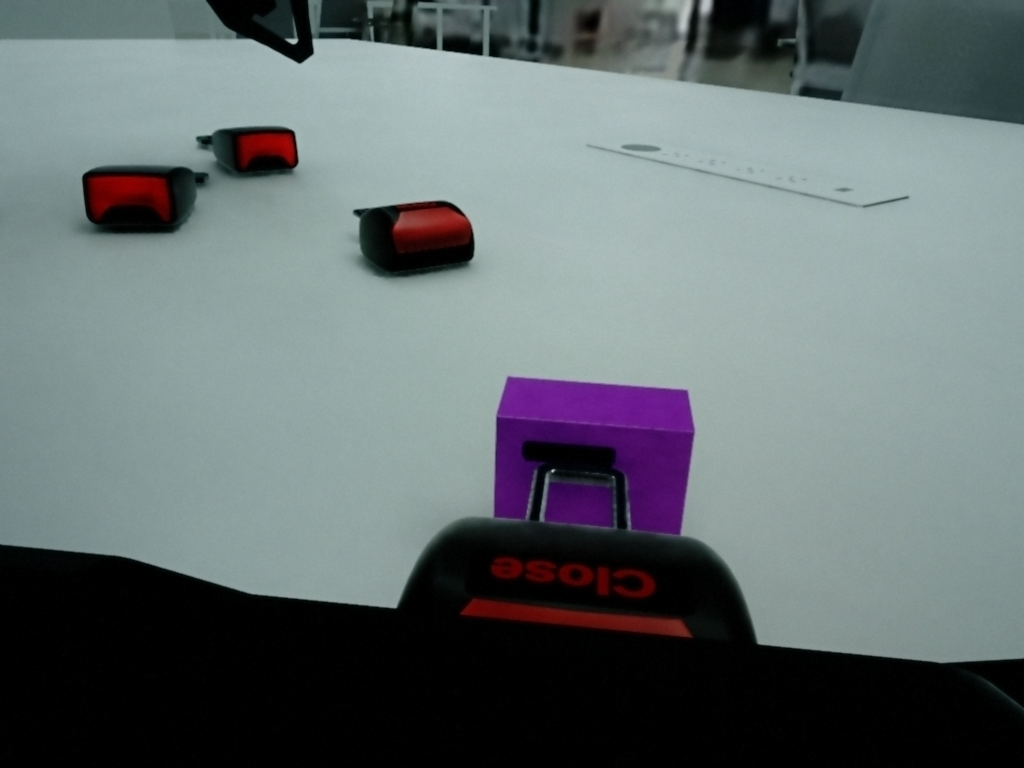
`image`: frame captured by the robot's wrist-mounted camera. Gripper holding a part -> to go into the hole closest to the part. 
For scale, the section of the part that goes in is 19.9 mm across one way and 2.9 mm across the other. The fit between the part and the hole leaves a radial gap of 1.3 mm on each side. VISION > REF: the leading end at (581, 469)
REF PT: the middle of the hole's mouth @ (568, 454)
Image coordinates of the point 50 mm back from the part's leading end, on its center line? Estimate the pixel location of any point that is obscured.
(573, 605)

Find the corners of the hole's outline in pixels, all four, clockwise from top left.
(522, 440), (616, 448), (614, 468), (521, 460)

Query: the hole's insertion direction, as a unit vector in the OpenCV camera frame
[0.11, -0.42, 0.90]

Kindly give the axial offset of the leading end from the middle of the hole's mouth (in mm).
18.2 mm

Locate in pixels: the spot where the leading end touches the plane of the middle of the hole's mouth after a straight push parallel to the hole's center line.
(584, 430)

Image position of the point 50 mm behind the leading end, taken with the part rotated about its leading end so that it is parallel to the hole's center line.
(568, 624)

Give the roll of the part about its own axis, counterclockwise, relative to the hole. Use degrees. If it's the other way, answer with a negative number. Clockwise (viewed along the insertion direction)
-1

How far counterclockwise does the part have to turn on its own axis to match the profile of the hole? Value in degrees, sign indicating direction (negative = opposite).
1

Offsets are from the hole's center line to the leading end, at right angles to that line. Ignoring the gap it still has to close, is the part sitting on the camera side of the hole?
Yes

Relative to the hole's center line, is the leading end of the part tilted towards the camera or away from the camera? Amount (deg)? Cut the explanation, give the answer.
away, 4°

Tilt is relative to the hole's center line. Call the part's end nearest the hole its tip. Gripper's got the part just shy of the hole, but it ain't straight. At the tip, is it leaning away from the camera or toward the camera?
Away
